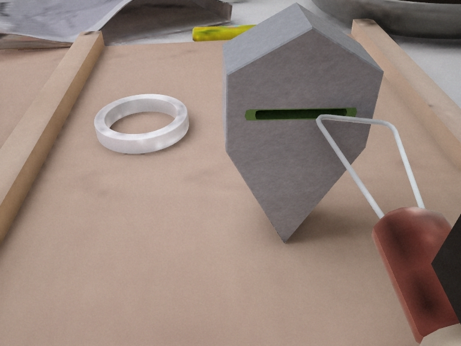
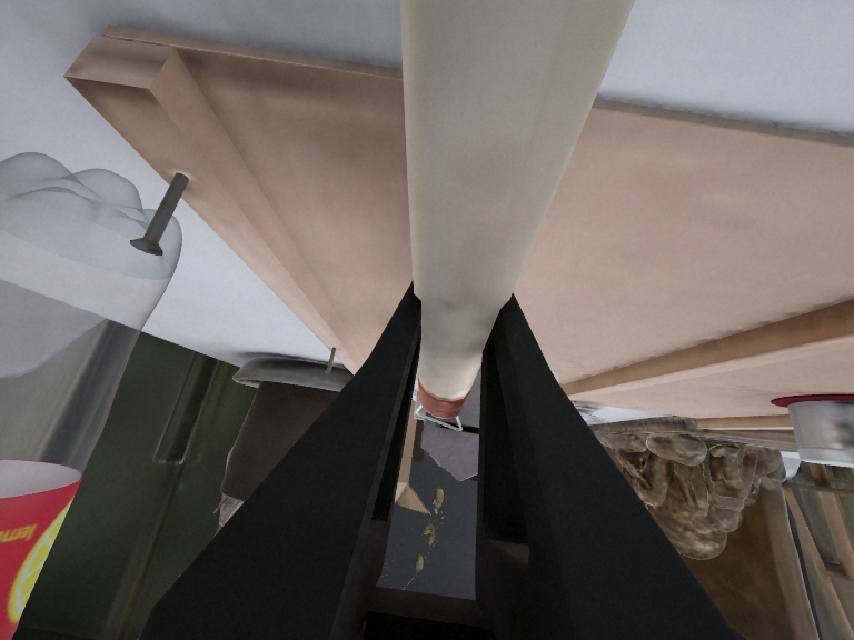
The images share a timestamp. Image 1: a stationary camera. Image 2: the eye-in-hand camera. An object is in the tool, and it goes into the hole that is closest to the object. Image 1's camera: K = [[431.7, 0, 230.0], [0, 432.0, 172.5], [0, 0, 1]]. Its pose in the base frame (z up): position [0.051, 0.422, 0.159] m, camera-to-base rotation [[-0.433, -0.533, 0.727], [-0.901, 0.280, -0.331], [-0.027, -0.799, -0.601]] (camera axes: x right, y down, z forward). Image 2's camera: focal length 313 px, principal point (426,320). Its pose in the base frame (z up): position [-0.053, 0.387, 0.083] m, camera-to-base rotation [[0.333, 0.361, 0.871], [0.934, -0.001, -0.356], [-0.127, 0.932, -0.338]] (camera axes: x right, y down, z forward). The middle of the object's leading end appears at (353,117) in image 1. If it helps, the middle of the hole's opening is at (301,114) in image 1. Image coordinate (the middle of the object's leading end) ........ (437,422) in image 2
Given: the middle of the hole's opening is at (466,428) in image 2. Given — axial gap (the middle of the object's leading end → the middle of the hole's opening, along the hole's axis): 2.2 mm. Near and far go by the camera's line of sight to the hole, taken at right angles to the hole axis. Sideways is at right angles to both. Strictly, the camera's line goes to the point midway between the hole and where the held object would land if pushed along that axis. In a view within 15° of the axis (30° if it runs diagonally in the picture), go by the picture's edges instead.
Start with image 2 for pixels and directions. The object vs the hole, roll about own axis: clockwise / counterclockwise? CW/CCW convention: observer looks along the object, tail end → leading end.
Clockwise
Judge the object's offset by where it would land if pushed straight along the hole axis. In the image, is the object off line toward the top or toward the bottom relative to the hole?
Toward the top
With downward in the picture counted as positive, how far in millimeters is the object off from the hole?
-4 mm
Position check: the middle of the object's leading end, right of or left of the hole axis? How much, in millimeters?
20 mm left
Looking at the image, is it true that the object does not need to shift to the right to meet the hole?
No
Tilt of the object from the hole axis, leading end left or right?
Right
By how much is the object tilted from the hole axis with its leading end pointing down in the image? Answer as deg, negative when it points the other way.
10
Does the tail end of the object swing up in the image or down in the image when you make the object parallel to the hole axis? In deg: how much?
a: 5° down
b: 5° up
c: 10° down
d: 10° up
c
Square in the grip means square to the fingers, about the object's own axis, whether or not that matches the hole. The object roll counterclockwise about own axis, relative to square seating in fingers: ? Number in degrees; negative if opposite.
-14
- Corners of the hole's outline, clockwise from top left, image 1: (255,110), (347,108), (345,117), (254,119)
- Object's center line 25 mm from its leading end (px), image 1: (376,163)
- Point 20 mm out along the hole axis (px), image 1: (312,142)
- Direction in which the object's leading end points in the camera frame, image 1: [-0.12, -0.72, 0.68]
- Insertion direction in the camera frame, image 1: [-0.07, -0.60, 0.80]
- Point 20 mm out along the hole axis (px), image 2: (471,428)
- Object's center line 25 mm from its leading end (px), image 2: (439,413)
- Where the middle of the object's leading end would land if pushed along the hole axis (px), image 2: (437,422)
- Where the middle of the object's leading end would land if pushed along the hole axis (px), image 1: (351,115)
